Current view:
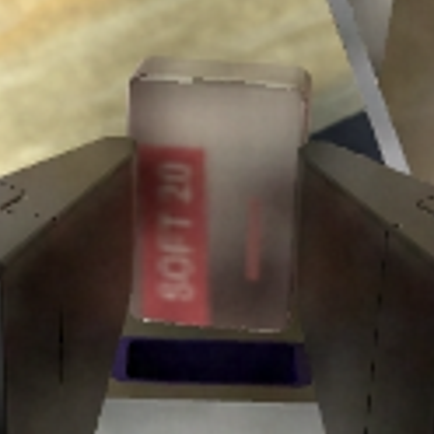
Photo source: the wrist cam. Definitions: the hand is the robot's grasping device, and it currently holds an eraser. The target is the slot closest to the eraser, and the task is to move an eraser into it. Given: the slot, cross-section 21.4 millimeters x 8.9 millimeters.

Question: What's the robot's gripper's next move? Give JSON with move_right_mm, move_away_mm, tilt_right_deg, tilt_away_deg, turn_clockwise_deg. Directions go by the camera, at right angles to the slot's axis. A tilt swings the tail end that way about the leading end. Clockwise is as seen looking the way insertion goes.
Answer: {"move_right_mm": 0.2, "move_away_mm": 0.1, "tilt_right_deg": 0, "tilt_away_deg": -5, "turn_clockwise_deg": -8}
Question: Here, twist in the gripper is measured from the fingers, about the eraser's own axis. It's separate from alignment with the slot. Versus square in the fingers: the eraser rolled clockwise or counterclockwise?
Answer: Clockwise
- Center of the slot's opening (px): (211, 361)
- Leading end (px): (212, 315)
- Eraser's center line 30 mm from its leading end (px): (220, 83)
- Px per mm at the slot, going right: 8.0
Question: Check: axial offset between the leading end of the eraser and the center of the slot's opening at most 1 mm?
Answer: No
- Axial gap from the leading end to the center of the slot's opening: 6.9 mm
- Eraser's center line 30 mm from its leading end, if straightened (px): (221, 92)
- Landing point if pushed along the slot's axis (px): (210, 361)
